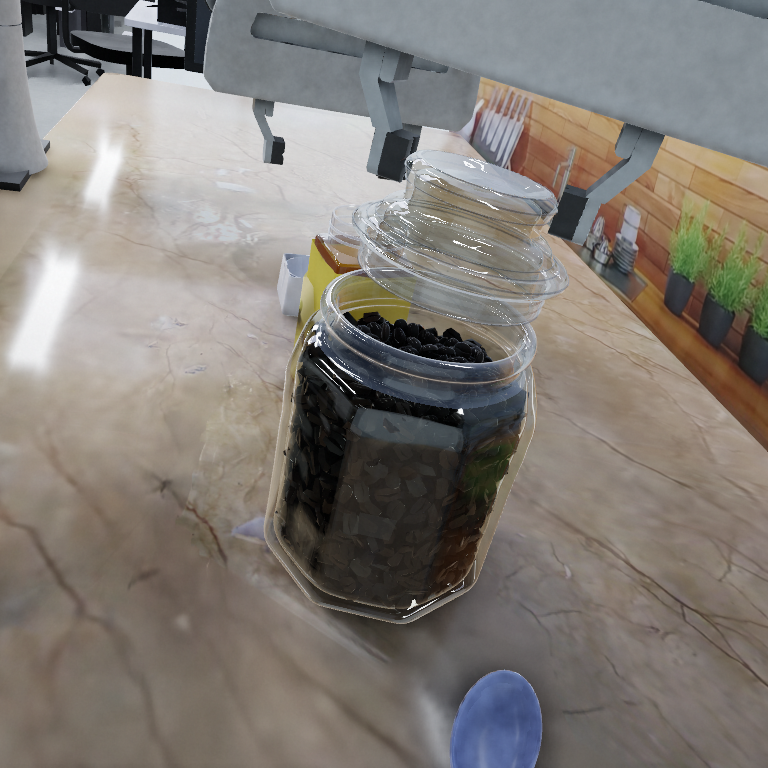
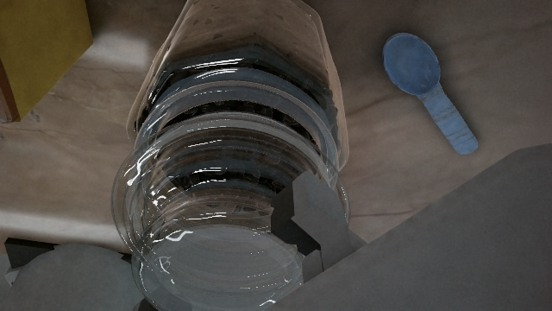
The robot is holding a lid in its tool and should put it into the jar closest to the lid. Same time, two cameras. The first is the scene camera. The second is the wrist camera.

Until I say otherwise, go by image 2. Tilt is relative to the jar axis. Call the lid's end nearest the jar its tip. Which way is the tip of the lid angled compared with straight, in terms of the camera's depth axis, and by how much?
Away from the camera, 4.6°
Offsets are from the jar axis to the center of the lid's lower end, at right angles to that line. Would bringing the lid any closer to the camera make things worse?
Yes
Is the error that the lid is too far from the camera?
No
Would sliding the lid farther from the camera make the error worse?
No
